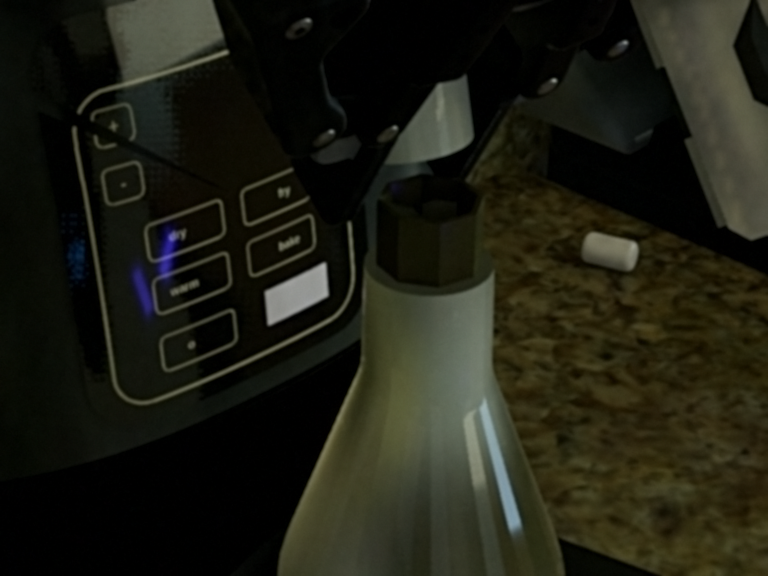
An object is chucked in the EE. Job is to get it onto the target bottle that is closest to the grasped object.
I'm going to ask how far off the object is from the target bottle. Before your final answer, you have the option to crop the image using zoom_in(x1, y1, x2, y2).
zoom_in(300, 60, 550, 310)
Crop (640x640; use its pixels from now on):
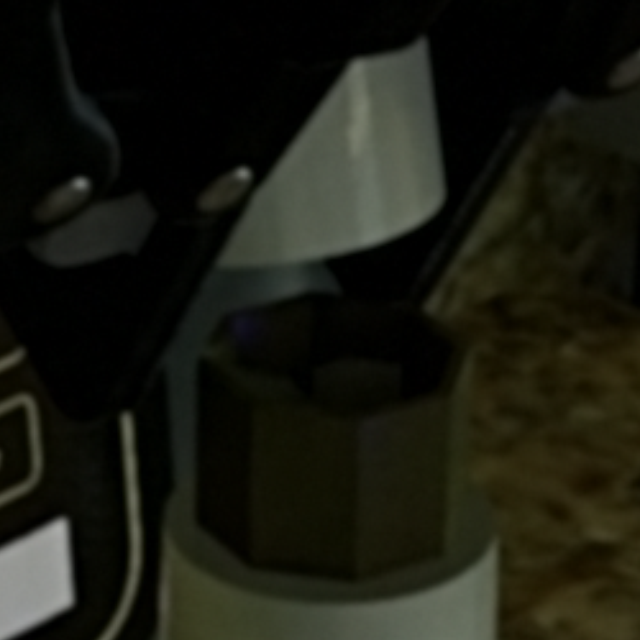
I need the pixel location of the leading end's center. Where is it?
[274, 209]
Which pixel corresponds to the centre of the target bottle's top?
[335, 354]
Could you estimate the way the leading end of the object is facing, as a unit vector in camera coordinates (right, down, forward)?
[0.12, 0.92, 0.37]
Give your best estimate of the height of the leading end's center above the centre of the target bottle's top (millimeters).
12.3 mm
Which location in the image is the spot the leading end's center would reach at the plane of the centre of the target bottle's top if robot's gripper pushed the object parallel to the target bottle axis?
[272, 330]
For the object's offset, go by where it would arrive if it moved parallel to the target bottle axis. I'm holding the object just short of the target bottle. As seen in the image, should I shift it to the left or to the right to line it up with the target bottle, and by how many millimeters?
To the right, 5.8 mm
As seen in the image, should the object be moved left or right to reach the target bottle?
Right
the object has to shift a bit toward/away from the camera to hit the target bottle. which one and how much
toward, 4.4 mm
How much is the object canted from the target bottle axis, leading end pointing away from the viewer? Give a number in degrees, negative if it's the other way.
-9
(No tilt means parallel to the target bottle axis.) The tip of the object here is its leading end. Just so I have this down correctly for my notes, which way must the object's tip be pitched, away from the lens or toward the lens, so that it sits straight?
Away
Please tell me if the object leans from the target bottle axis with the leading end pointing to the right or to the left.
Right
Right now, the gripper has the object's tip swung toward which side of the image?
Right
